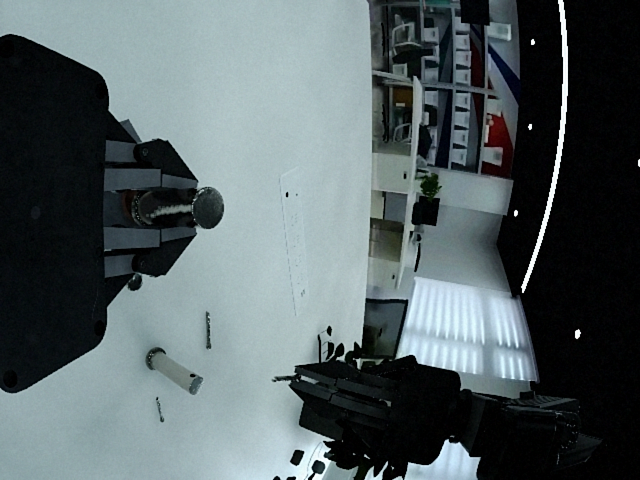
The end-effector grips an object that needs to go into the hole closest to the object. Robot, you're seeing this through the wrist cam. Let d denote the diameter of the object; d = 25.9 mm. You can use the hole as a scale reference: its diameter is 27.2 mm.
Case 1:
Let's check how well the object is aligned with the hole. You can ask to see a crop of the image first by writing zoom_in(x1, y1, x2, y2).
zoom_in(80, 120, 240, 280)
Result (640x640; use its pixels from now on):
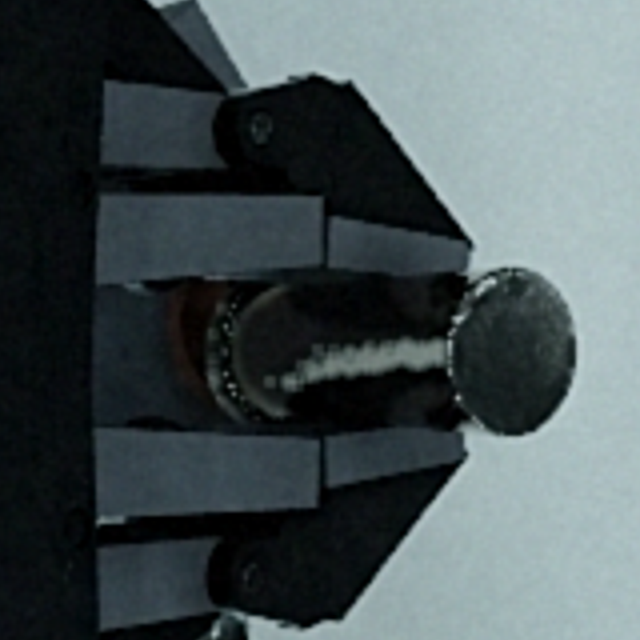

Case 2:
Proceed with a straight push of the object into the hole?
No. Swing the object's rear end 4° down in the image and 7° farther from the camera, pivoting on its leading end. Move the object 4.8 mm up in the image and 2.4 mm farther from the camera. Then push it straight in.
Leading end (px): [273, 350]
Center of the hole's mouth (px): [249, 316]
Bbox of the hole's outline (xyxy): [181, 234, 312, 397]
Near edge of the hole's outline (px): [182, 306]
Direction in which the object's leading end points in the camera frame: [-0.87, -0.09, 0.48]
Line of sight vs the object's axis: 26°
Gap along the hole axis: 13.1 mm
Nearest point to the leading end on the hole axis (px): [289, 322]
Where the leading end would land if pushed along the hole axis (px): [233, 343]
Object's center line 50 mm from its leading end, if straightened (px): [477, 384]
